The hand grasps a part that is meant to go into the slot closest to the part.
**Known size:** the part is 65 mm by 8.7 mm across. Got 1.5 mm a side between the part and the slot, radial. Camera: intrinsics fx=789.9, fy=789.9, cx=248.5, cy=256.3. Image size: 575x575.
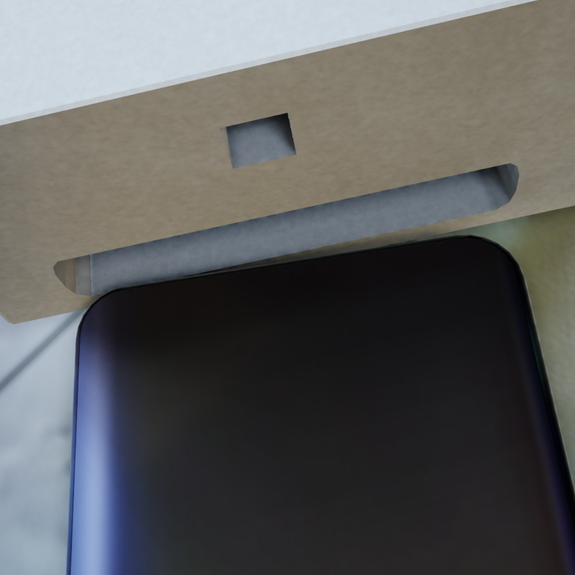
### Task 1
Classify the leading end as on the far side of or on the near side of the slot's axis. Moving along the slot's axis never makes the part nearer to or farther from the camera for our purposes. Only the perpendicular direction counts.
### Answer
Far side
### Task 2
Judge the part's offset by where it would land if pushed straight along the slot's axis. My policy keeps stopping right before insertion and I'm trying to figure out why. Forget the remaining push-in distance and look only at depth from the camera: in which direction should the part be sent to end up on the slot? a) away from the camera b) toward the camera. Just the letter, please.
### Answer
b
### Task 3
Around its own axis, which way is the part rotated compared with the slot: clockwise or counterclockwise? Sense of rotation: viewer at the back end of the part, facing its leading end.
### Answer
Counterclockwise
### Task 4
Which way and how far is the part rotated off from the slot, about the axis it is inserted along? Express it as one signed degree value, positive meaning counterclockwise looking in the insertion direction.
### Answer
+3°
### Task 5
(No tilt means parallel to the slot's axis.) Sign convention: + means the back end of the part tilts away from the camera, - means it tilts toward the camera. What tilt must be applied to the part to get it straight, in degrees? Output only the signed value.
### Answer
-4
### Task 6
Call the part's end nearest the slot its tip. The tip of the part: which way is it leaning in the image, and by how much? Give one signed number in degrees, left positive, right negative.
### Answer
-5°
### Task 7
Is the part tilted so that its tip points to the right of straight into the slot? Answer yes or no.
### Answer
yes
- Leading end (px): [287, 267]
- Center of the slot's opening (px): [284, 234]
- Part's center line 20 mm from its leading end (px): [299, 398]
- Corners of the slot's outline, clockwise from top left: [47, 263], [522, 160], [512, 206], [76, 299]
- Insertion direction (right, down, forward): [-0.14, -0.85, 0.51]
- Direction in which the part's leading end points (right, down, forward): [-0.06, -0.89, 0.44]
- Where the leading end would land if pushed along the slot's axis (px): [284, 250]
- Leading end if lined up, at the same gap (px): [287, 252]
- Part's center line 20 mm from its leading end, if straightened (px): [311, 393]
